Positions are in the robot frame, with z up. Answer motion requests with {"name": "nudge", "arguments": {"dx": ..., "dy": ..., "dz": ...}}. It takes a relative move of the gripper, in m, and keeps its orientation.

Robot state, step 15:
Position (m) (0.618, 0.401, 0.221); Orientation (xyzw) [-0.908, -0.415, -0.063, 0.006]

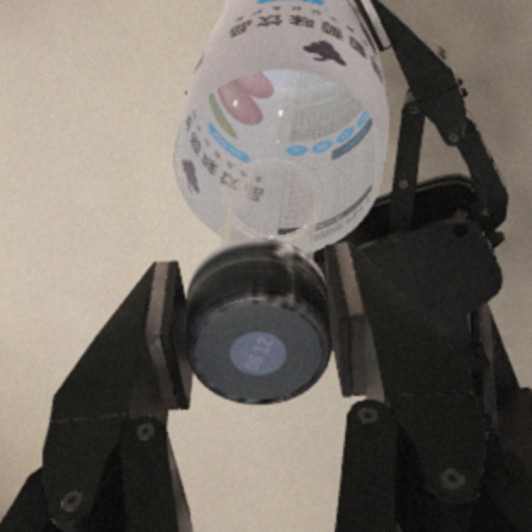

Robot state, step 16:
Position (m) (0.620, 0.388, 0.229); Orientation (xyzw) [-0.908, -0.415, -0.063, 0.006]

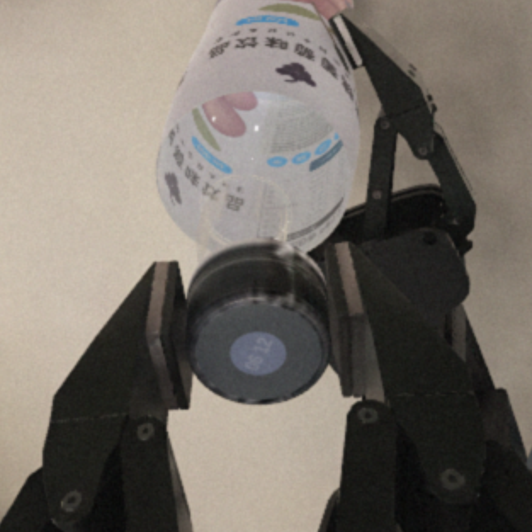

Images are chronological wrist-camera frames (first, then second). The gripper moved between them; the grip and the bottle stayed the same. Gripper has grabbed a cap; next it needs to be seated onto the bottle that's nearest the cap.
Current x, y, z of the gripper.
(0.620, 0.388, 0.229)
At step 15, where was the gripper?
(0.618, 0.401, 0.221)
